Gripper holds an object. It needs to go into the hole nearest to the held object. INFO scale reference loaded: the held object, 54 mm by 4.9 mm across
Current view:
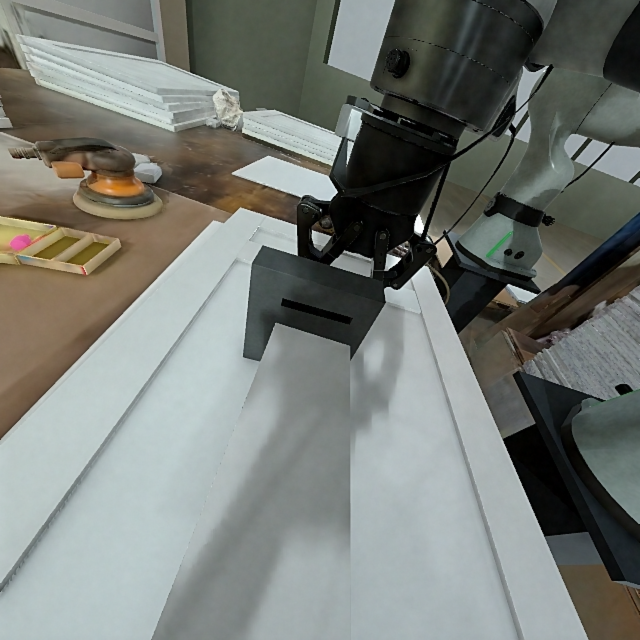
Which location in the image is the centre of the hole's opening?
(317, 311)

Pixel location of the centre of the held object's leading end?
(312, 336)

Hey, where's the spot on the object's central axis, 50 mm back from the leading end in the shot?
(301, 398)

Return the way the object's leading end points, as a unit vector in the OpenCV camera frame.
[0.10, -0.60, 0.79]

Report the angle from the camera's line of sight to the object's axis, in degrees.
41.7 deg

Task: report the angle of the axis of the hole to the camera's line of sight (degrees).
41.2 deg

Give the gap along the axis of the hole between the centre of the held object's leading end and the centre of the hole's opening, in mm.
28 mm

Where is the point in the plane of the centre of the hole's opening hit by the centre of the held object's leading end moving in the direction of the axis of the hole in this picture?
(317, 310)

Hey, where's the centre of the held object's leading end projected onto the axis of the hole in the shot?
(312, 338)

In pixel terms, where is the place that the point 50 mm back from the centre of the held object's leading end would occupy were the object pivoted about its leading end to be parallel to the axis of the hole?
(301, 403)

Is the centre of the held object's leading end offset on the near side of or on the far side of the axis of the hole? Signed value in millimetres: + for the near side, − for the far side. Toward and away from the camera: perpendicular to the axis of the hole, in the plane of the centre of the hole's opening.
2

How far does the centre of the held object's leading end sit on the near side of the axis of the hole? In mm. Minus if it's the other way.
2

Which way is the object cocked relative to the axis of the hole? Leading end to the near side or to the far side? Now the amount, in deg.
Far side, 5.4 deg

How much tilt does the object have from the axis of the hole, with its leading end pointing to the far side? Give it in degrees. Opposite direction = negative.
5.4

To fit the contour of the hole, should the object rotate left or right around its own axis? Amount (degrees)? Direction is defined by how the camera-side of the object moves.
Left, 2.0 deg
